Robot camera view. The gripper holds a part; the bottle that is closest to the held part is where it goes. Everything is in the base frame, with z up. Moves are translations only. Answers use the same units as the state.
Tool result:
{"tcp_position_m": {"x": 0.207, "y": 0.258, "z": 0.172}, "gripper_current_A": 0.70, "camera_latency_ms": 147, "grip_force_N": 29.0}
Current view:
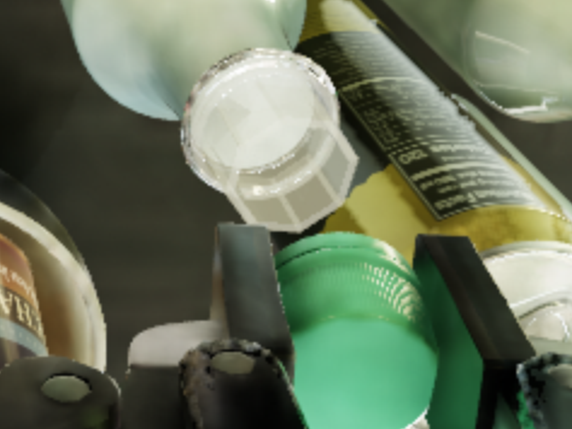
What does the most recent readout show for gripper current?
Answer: 0.70 A
